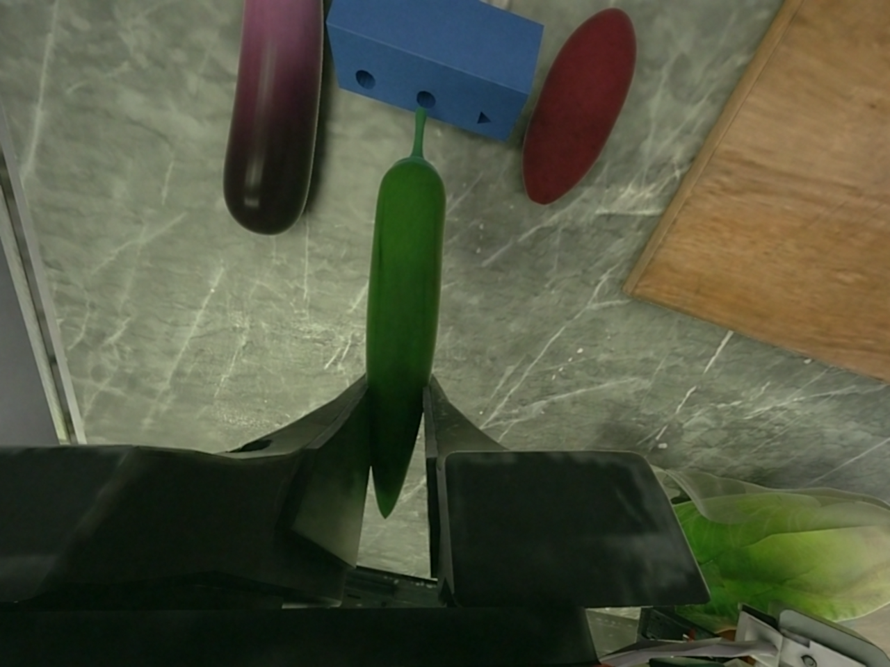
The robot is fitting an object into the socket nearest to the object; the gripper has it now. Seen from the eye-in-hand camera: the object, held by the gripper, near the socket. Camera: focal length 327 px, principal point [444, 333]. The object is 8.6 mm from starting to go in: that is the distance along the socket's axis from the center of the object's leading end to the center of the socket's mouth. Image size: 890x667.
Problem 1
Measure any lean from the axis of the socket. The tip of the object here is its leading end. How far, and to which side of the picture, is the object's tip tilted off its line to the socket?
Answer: 9° to the left
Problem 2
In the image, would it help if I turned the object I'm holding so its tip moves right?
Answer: Yes
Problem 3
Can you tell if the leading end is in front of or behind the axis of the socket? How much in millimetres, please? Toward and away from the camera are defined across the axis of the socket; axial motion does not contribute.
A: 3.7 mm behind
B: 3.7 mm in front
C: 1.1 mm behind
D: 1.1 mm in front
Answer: B
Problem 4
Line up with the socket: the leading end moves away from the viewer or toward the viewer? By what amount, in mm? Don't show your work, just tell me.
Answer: away, 3.7 mm
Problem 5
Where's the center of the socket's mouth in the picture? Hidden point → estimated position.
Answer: [425, 100]
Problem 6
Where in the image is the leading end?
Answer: [421, 110]
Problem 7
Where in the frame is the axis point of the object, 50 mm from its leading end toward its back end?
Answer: [412, 225]
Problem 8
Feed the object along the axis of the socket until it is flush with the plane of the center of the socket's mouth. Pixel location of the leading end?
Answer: [425, 92]
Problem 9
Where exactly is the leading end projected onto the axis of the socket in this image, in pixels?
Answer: [421, 117]
